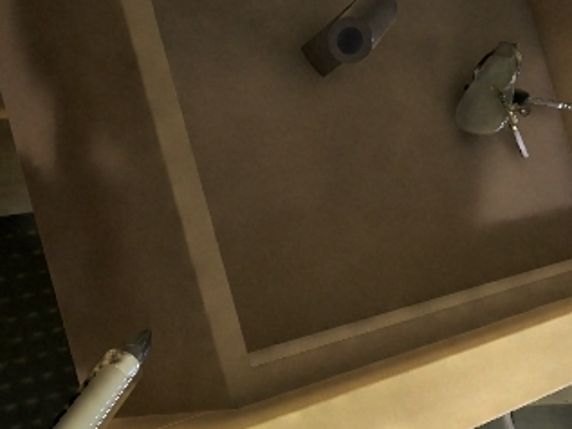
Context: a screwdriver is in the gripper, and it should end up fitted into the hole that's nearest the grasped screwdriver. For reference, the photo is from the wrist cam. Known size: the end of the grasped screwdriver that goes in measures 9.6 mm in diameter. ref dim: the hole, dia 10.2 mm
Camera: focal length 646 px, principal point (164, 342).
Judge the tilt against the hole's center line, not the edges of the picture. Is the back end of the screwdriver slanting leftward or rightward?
It slants rightward.

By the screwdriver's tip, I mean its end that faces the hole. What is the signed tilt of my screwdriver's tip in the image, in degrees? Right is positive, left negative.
-3.0°

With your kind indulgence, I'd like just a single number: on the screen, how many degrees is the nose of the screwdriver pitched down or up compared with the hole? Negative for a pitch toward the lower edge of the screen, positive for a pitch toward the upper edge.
-3.4°

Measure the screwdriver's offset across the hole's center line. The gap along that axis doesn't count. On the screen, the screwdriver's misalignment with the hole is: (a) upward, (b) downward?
(b) downward
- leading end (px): (149, 330)
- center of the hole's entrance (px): (349, 41)
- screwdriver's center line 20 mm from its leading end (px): (108, 385)
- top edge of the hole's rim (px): (352, 27)
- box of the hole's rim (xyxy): [336, 26, 363, 54]
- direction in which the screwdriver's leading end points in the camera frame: [0.44, -0.62, 0.65]
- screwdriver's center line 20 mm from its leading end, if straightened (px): (104, 387)
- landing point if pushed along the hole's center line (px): (357, 67)
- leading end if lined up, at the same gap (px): (130, 295)
